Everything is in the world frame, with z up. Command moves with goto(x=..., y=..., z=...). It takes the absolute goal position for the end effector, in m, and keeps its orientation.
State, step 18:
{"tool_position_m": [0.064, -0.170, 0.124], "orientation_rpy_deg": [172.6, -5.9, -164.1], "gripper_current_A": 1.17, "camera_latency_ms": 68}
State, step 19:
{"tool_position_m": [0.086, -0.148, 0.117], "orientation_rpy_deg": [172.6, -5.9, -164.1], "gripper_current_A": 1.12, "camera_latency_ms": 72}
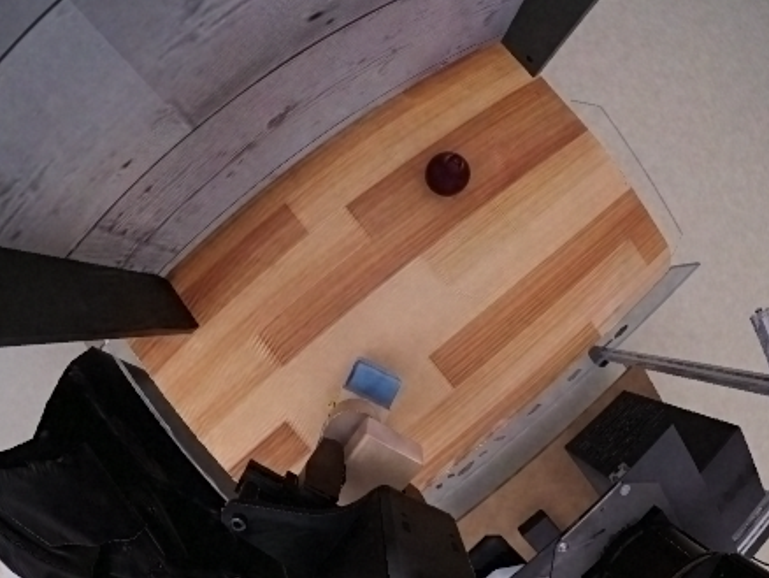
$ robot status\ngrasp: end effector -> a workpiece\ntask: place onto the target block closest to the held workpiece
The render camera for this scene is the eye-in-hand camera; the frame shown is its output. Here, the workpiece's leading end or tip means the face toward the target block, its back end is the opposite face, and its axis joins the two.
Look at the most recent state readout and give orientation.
[172.6, -5.9, -164.1]
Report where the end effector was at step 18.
[0.064, -0.170, 0.124]
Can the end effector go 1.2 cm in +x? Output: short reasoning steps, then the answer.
Now at [0.086, -0.148, 0.117]
Move by [0.012, 0.000, 0.000]
x: 0.086 + 0.012 = 0.098
y: -0.148 + 0.000 = -0.148
z: 0.117 + 0.000 = 0.117
Answer: goto(x=0.098, y=-0.148, z=0.117)
